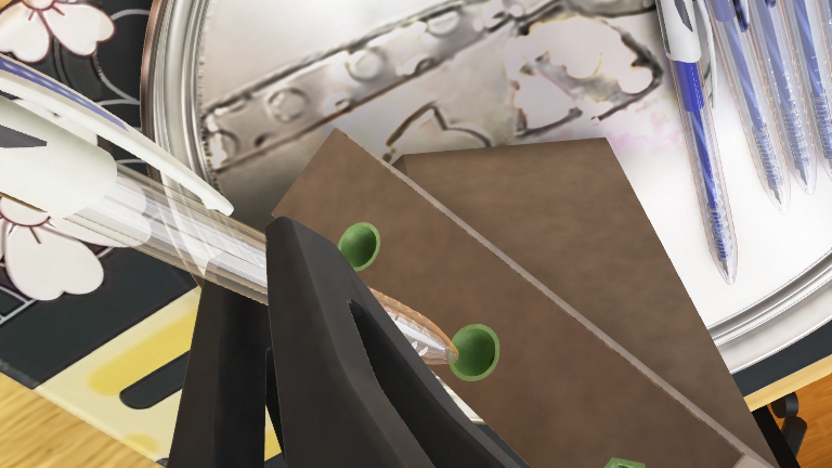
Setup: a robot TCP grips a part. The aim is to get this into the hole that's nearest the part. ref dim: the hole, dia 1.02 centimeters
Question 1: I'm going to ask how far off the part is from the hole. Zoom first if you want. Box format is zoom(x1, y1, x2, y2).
zoom(370, 290, 540, 460)
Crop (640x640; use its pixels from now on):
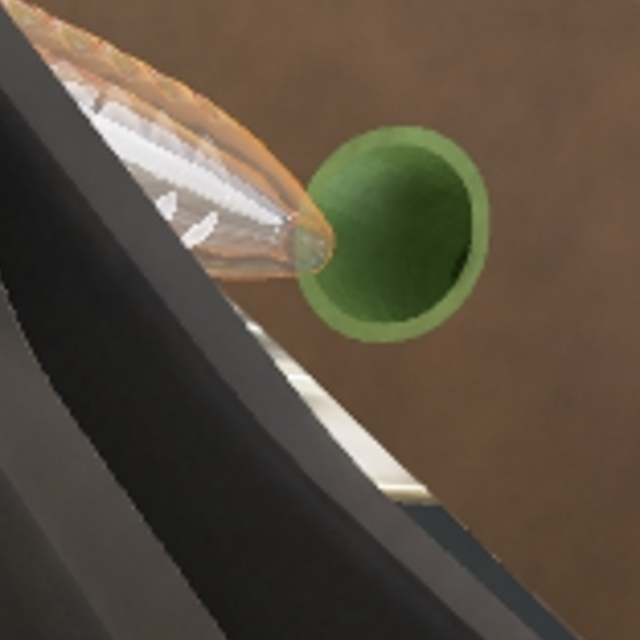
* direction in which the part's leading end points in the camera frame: [0.44, 0.30, 0.84]
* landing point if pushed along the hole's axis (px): (364, 269)

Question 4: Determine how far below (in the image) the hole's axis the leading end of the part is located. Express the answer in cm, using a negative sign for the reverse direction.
+0.24

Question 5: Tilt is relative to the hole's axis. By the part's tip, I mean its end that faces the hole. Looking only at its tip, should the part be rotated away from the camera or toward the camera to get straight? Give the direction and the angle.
Toward the camera, 4°

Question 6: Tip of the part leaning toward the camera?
No
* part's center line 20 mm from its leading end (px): (134, 165)
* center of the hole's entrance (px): (390, 233)

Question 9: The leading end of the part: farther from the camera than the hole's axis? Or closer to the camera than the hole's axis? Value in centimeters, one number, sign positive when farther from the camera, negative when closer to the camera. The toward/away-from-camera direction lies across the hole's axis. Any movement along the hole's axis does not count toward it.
+0.06

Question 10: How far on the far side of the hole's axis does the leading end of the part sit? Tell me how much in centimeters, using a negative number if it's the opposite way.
+0.06

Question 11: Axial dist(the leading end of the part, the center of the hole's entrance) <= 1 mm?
no
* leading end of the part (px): (304, 243)
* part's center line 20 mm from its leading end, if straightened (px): (107, 159)
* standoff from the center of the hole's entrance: 0.68 cm
